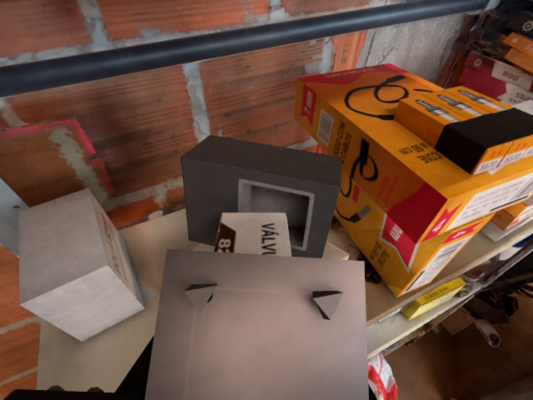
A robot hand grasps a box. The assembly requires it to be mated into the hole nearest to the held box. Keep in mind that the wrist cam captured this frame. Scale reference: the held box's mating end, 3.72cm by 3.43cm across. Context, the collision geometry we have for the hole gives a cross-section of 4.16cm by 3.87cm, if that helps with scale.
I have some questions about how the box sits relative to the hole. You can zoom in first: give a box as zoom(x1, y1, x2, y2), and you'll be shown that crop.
zoom(190, 170, 340, 320)
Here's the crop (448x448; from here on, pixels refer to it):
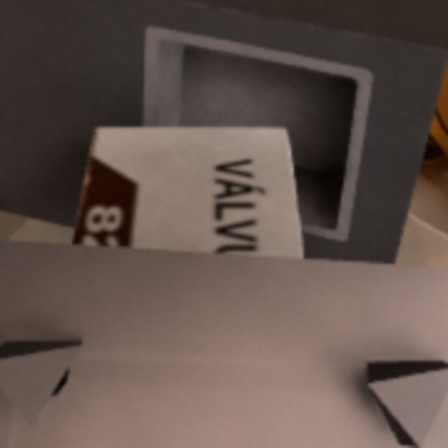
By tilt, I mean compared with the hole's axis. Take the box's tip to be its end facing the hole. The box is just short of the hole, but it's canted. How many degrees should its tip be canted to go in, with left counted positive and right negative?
-13.7°
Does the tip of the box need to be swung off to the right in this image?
Yes.
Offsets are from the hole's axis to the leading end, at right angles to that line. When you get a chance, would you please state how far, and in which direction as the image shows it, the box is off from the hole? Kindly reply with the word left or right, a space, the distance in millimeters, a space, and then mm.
left 5.4 mm
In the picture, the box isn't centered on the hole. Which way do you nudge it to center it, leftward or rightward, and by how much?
Rightward, 5.4 mm
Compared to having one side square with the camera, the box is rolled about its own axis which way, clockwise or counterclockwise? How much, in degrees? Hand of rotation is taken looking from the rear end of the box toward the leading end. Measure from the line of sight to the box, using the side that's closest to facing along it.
3.0° counterclockwise
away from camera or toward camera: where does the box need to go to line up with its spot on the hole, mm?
toward camera, 6.3 mm
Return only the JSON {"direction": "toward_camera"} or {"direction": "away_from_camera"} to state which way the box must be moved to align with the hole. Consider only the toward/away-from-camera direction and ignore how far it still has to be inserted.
{"direction": "toward_camera"}
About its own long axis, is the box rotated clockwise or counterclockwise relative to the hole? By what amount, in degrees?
4.7° counterclockwise
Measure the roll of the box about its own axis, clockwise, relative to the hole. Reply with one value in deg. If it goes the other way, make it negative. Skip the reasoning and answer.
-4.7
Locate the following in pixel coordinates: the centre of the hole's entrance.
(251, 138)
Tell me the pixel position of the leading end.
(197, 197)
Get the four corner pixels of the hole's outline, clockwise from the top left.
(158, 38), (365, 79), (335, 230), (152, 189)
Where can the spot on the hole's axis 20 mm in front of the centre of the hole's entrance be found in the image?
(227, 198)
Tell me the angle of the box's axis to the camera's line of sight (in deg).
39.5
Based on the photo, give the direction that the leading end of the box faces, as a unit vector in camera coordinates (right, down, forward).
[-0.01, -0.53, 0.85]
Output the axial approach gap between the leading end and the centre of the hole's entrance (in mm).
16.0
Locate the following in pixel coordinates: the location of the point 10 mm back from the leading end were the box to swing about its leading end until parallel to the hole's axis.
(182, 230)
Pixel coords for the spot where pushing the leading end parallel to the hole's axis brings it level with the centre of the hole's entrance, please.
(217, 150)
